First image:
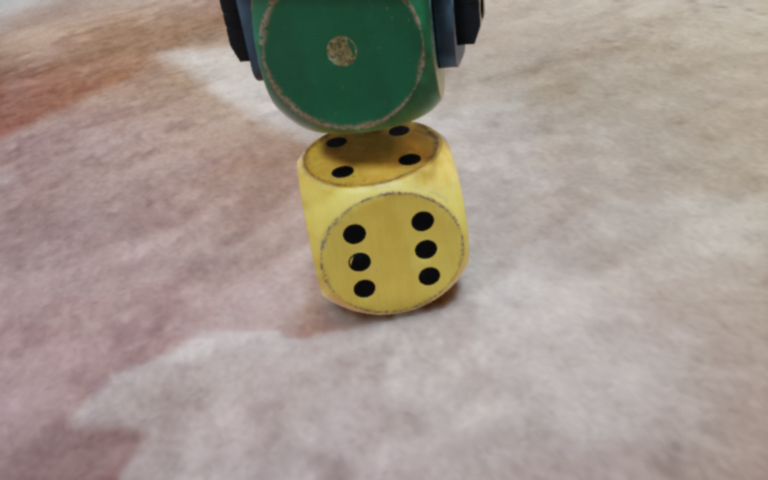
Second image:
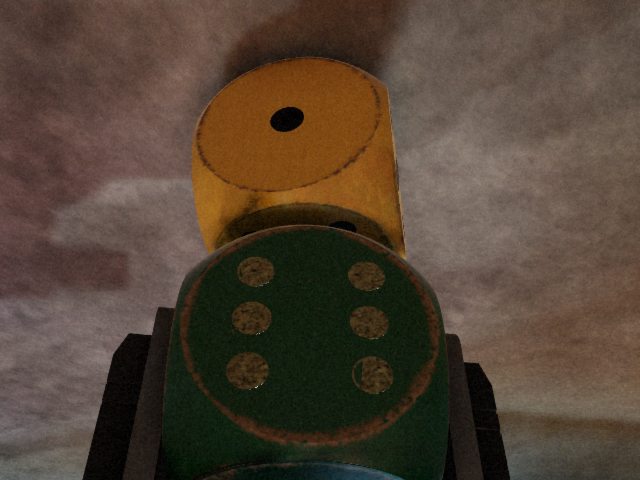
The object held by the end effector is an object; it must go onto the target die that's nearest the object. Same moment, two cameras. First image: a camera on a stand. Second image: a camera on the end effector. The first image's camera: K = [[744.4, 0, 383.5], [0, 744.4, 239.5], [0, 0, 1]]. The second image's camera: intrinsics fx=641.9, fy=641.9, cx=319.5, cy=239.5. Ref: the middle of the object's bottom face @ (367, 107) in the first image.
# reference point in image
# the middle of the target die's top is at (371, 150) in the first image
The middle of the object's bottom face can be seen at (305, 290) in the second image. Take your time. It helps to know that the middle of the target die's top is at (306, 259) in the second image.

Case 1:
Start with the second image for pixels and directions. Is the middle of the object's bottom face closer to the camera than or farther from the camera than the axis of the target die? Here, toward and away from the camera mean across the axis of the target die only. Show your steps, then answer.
The second image: leading end at (305, 290), target die at (306, 259)
The first image: leading end at (367, 107), target die at (371, 150)
Let g be the gap along the axis, d the offset away from the second image's camera, and s the offset to the right in the second image
s ≈ -0.2 mm
In the second image it looks 7.2 mm out along the axis: 0.83 g + 0.56 d = 7.2
In the first image it looks 13.6 mm out along the axis: 0.89 g - 0.45 d - 0.07 s = 13.6
Solving: g = 12.4 mm, d = -5.6 mm
Final answer: closer
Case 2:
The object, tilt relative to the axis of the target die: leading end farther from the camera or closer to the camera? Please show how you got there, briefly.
If it were straight, the object would be seen about 59° from end-on
It's seen about 54° from end-on
Its rear end leans 59 - 54 = 5° closer to the camera, so its leading end points farther from the camera
Final answer: farther
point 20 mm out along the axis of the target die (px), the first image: (362, 92)
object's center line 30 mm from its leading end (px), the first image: (352, 11)
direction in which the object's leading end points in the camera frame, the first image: [0.13, 0.87, 0.48]
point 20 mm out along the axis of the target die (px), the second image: (306, 331)
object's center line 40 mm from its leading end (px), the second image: (302, 459)
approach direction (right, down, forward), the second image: [-0.01, -0.81, 0.58]
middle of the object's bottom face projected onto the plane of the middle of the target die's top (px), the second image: (306, 246)
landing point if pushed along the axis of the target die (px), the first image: (372, 142)
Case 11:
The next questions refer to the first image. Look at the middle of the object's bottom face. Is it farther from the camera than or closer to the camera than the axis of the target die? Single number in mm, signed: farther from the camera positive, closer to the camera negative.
5.6
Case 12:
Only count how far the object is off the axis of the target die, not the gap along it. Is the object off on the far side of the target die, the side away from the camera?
Yes
